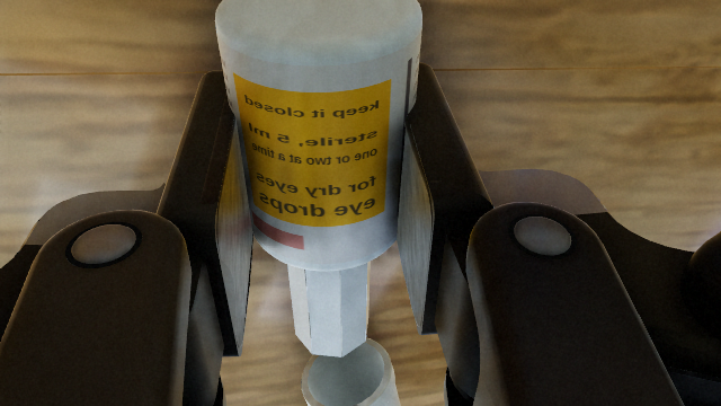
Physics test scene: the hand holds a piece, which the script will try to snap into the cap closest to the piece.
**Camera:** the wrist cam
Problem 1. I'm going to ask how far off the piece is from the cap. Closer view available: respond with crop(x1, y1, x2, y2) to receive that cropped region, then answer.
crop(90, 16, 480, 406)
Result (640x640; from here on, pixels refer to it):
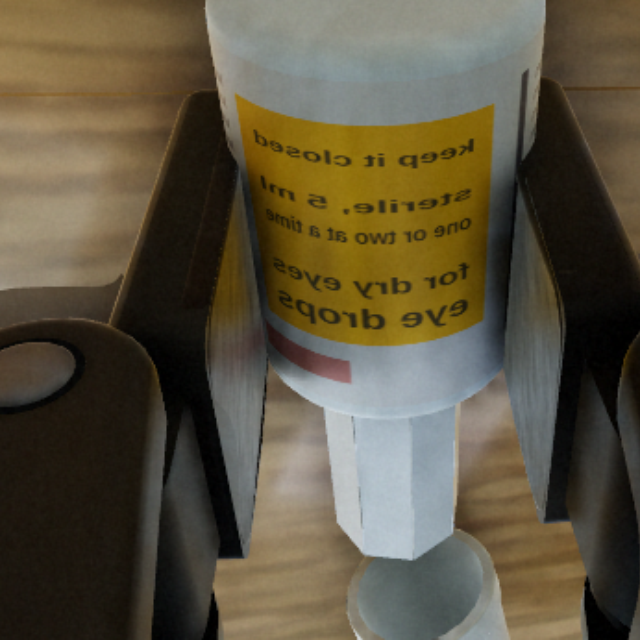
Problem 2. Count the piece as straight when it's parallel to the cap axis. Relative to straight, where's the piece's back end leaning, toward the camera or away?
It's leaning toward the camera.
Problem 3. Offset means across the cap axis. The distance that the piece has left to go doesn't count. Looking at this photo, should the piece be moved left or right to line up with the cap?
It should be moved left.
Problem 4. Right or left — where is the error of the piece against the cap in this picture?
Right
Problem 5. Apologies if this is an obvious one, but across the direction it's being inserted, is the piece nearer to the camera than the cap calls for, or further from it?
further
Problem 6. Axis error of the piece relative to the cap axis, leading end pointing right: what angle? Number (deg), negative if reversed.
-10.9
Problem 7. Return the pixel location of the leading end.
[398, 508]
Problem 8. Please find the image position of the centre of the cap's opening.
[419, 585]
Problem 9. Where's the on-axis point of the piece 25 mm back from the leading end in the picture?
[392, 361]
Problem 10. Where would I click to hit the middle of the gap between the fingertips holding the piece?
[382, 170]
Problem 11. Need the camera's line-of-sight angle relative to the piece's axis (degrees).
36.4
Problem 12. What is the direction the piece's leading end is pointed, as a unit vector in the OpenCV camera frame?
[-0.01, 0.76, 0.65]
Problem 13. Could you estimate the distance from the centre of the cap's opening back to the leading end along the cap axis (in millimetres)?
11
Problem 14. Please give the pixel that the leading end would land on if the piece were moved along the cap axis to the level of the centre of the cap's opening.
[420, 566]
